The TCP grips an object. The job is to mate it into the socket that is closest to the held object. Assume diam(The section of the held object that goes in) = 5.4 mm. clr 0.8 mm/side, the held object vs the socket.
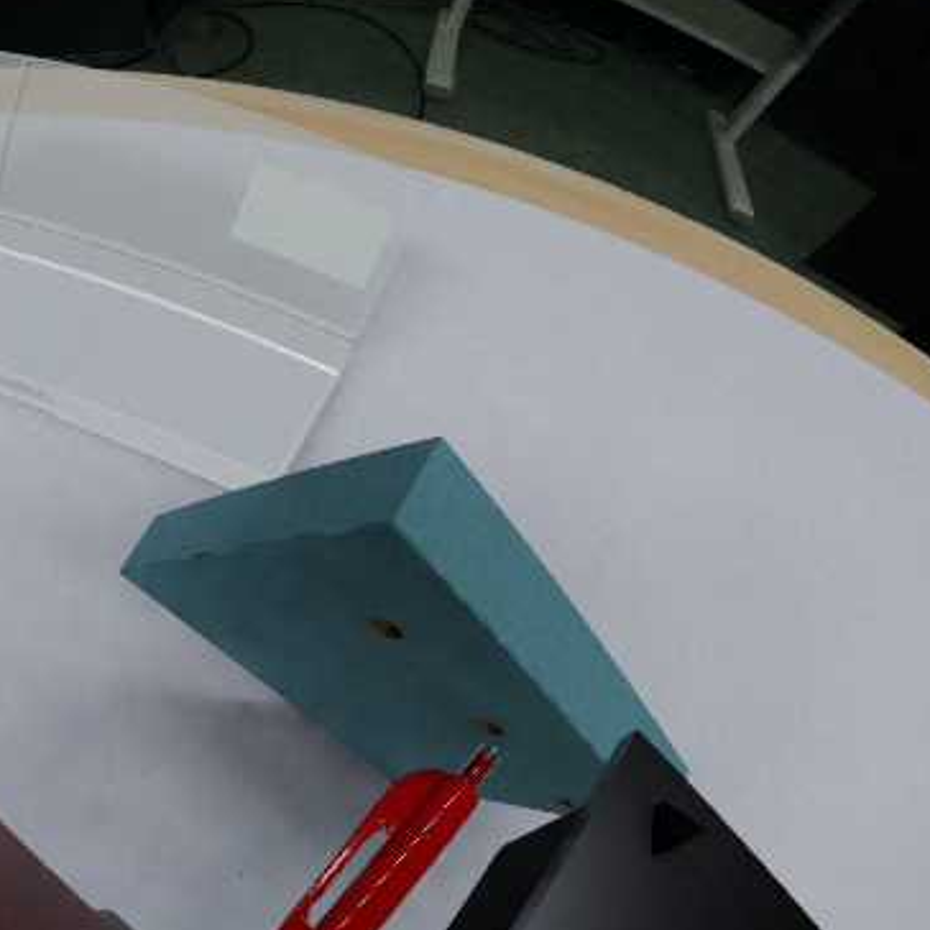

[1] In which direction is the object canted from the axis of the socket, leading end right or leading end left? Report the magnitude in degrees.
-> right, 13°
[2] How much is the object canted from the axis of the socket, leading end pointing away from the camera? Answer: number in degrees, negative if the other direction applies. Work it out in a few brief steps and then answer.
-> If it were straight, the object would be seen about 72° from end-on
It's seen about 65° from end-on
Its tail end leans 72 - 65 = 7° closer to the camera, so its leading end points farther from the camera
So: 7
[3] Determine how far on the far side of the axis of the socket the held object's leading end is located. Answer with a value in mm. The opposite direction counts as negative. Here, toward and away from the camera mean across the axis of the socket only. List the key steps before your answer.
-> Leading end at [493, 748], socket at [488, 727]
Gap along the axis ≈ 4.6 mm
Pushed straight in, it lands at [501, 731]
Its miss has a component of 2.0 px closer to the camera
Scale that way ≈ 1.49 px/mm
Offset = 2.0 / 1.49 = 1.3 mm
So: -1.3
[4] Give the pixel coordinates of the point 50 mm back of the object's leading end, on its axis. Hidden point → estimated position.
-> [352, 922]
